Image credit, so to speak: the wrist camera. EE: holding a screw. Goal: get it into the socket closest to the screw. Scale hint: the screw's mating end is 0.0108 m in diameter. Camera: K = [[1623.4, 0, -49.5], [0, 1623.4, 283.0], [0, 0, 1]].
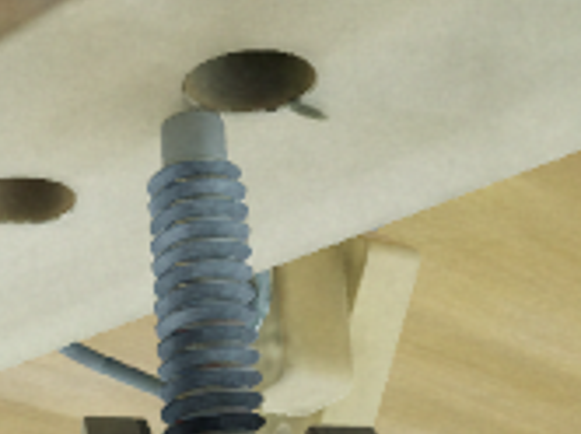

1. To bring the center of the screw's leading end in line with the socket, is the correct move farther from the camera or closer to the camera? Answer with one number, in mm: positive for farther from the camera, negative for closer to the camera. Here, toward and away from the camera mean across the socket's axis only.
-3
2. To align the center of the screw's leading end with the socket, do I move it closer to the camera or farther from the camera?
Closer
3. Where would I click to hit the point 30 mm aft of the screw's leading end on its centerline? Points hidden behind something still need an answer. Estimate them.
[209, 373]
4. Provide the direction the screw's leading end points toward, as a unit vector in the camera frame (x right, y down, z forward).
[-0.01, -0.93, 0.37]
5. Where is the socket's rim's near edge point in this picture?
[249, 50]
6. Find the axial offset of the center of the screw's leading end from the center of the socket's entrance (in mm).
3 mm
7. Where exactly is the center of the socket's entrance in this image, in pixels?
[250, 83]
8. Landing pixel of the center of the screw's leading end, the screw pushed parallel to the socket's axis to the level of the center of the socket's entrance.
[190, 100]
